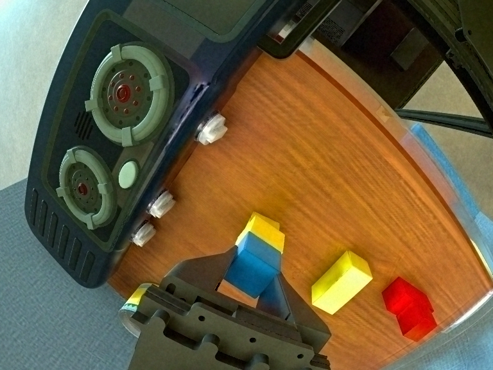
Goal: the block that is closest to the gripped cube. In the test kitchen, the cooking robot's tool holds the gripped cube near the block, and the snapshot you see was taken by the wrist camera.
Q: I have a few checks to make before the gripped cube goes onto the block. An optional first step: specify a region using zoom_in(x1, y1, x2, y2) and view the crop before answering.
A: zoom_in(200, 200, 310, 310)
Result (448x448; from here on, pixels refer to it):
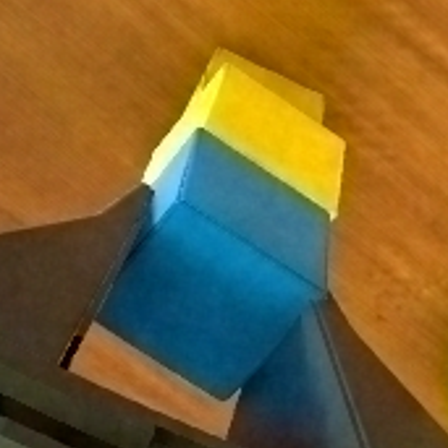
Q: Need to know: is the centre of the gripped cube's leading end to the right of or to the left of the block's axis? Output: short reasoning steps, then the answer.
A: Leading end at (221, 222), block at (226, 222)
Gap along the axis ≈ 2.9 mm
Pushed straight on, it lands at (223, 213)
Its miss has a component of 5.0 px left
Scale that way ≈ 5.35 px/mm
Offset = 5.0 / 5.35 = 0.9 mm
Answer: Left
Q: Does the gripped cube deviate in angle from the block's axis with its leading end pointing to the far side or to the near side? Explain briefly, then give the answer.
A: Leading end at (221, 222)
20 mm back along its center line: (207, 277)
If it were straight, that would be at (200, 286)
The difference has a component of 9.7 px to the near side
At about 4.58 px/mm, that's 9.7 / 4.58 = 2.1 mm
Its rear end leans asin(2.1 / 20) = 6° that way, so its leading end points to the far side
Answer: Far side
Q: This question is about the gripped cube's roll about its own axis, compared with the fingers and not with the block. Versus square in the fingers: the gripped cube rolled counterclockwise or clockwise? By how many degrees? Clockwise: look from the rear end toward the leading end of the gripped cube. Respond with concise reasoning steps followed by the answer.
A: Across its leading end, its midline runs from (155, 177) to (285, 264)
Square in the fingers, that would run from (148, 187) to (292, 254)
So it's rolled about 10° clockwise
Answer: Clockwise, 10°
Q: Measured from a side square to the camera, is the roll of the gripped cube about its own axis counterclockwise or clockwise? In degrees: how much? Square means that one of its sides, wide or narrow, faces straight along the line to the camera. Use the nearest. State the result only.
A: Clockwise, 24°
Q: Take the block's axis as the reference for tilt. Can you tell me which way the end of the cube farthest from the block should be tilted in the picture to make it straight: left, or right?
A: Left
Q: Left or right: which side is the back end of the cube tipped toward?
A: Right
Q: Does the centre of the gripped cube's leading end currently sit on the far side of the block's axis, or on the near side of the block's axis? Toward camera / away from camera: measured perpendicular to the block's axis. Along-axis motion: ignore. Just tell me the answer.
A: Near side
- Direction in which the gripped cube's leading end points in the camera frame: [0.14, -0.22, 0.97]
